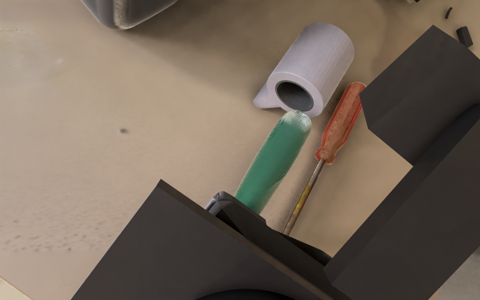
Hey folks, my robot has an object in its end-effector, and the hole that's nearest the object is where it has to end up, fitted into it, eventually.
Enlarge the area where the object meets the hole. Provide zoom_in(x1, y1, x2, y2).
zoom_in(200, 50, 400, 250)
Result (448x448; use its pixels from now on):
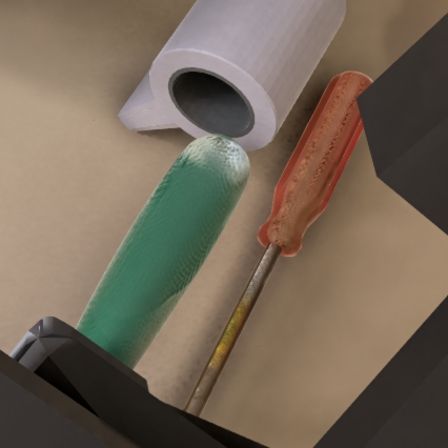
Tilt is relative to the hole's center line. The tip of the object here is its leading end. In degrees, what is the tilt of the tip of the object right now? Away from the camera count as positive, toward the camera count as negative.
-4°
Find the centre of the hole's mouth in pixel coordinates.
(210, 104)
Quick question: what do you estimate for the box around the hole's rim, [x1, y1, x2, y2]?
[172, 71, 249, 134]
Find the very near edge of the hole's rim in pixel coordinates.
(223, 80)
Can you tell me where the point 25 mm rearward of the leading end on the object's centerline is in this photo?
(187, 213)
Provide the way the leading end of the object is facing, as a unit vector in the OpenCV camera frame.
[0.53, -0.80, 0.30]
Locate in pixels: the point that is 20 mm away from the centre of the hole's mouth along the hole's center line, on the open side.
(177, 155)
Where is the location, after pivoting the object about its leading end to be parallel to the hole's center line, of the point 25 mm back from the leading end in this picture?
(188, 210)
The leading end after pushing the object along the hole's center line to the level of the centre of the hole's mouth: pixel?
(242, 123)
